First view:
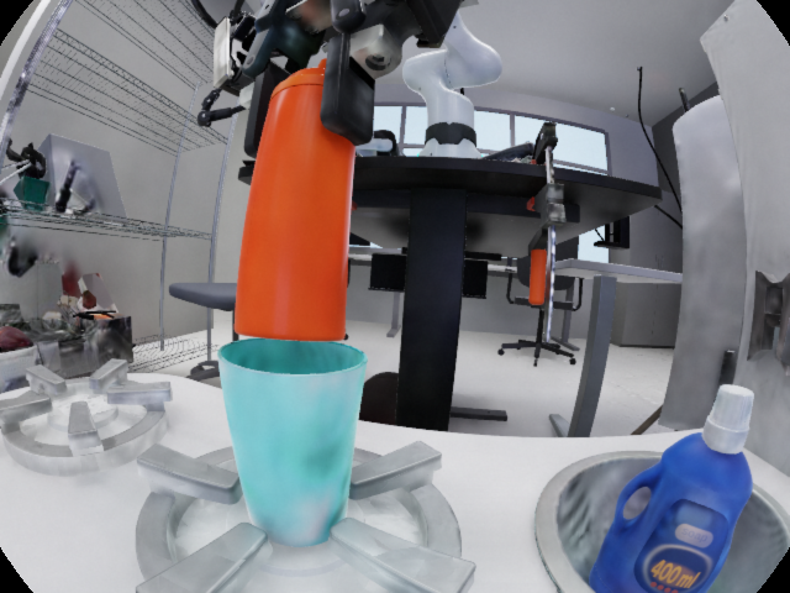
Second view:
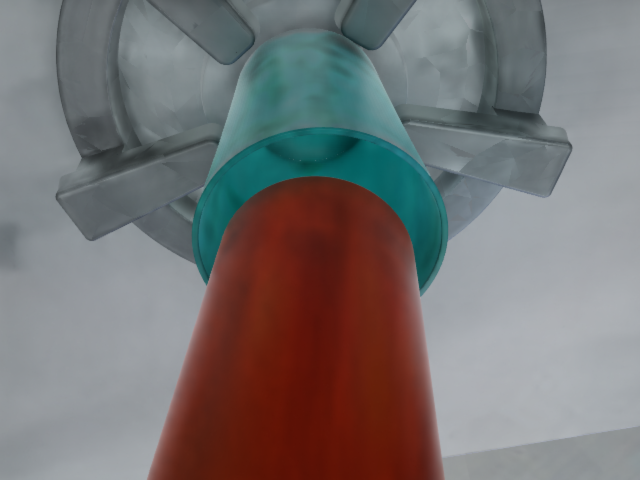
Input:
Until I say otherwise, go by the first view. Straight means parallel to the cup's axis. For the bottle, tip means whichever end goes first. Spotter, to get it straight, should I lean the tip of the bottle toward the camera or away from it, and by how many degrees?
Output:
Away from the camera, 9°

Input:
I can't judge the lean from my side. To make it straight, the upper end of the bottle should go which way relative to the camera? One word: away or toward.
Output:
toward

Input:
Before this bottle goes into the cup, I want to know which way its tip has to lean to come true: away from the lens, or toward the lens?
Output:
Away from the lens

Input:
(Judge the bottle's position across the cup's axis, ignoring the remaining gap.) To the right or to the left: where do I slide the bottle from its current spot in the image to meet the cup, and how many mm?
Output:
To the right, 1.1 mm

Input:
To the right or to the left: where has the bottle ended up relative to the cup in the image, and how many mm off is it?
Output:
To the left, 1.1 mm

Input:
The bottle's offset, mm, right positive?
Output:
-1.1 mm
